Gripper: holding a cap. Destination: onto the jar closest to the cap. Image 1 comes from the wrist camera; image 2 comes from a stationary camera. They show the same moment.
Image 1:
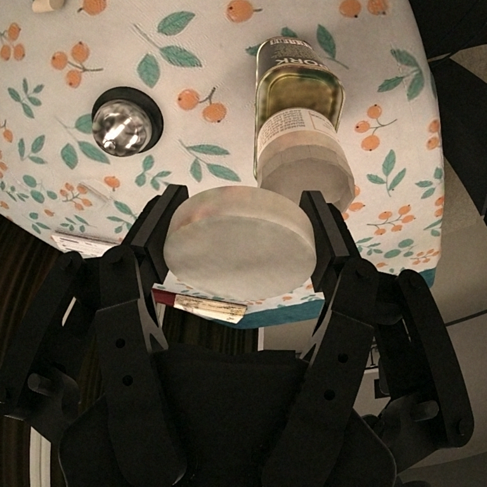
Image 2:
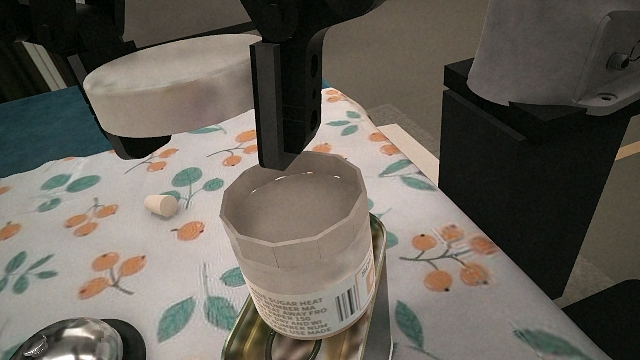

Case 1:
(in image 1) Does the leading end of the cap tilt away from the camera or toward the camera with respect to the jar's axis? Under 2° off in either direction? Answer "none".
away
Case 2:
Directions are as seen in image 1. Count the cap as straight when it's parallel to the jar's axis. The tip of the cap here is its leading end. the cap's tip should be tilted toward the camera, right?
yes
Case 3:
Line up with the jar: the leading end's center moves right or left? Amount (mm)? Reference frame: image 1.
29.1 mm right
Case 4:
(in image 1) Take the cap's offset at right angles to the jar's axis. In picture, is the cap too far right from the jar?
No
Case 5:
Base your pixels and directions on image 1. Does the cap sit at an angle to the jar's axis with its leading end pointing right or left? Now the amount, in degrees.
0.0°
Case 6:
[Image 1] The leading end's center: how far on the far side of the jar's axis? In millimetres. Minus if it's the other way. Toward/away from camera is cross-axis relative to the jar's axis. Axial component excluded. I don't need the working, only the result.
-10.4
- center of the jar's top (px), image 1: (307, 197)
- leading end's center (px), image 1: (241, 240)
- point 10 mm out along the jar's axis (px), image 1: (309, 213)
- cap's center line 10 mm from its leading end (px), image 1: (239, 262)
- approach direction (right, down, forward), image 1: [0.05, -0.84, 0.55]
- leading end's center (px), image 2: (192, 97)
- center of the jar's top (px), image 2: (292, 191)
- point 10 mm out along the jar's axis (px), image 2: (286, 166)
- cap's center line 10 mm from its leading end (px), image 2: (182, 66)
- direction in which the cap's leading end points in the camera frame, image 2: [0.13, 0.83, 0.54]
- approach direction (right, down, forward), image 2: [0.14, 0.79, 0.60]
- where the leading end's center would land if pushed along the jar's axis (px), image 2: (221, 174)
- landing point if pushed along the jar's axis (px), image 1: (244, 185)
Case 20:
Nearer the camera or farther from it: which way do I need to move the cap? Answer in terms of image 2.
Nearer the camera.
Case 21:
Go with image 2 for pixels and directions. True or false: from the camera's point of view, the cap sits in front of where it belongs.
False
